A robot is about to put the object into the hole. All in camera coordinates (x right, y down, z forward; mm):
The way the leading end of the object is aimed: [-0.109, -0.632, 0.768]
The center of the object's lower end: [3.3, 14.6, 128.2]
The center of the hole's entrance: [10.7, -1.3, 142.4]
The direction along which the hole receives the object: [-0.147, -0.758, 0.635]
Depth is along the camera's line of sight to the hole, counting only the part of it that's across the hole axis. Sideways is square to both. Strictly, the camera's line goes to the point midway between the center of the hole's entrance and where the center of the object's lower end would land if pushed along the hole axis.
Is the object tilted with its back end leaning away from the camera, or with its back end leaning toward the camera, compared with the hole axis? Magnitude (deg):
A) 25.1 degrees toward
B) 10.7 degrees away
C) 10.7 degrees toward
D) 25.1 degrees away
C

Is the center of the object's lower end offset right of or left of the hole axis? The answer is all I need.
Left

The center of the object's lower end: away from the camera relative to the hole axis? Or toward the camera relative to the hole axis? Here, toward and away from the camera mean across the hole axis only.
Toward
